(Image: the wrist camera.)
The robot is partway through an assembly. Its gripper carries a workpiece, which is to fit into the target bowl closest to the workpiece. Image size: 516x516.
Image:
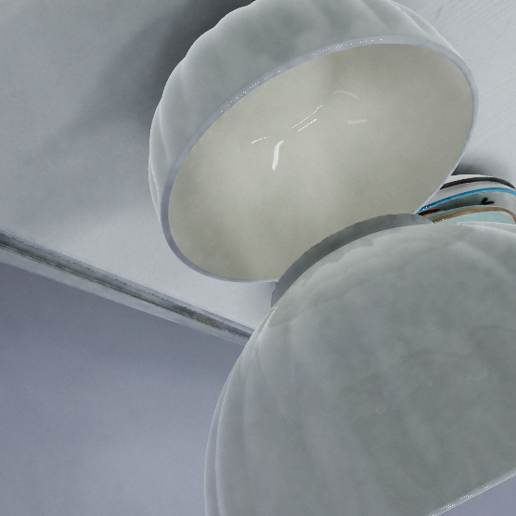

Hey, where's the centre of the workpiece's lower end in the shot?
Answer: (356, 274)

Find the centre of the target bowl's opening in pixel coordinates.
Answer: (331, 187)

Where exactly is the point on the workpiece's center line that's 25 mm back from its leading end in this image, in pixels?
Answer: (394, 346)

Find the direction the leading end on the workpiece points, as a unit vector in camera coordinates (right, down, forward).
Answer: [-0.39, -0.79, 0.48]

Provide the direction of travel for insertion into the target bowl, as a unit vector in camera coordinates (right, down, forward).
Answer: [-0.41, -0.81, 0.42]

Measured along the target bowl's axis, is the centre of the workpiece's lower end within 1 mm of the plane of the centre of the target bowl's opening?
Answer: no

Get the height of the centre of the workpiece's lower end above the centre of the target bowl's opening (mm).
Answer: 40.2

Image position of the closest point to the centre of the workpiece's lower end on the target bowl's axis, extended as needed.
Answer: (380, 279)

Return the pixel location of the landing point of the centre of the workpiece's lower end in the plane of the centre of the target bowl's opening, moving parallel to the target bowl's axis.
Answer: (305, 176)

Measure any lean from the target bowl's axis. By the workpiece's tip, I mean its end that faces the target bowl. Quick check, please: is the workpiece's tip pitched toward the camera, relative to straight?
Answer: No

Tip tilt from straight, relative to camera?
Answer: 4° away from the camera.

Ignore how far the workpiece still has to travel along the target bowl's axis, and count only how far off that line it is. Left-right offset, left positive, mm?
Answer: 6.0 mm

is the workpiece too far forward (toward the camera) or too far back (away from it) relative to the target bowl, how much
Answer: too far forward, 13.7 mm

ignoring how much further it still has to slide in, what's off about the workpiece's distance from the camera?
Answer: it's too close

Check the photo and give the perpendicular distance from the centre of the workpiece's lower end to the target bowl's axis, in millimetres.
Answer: 15.0
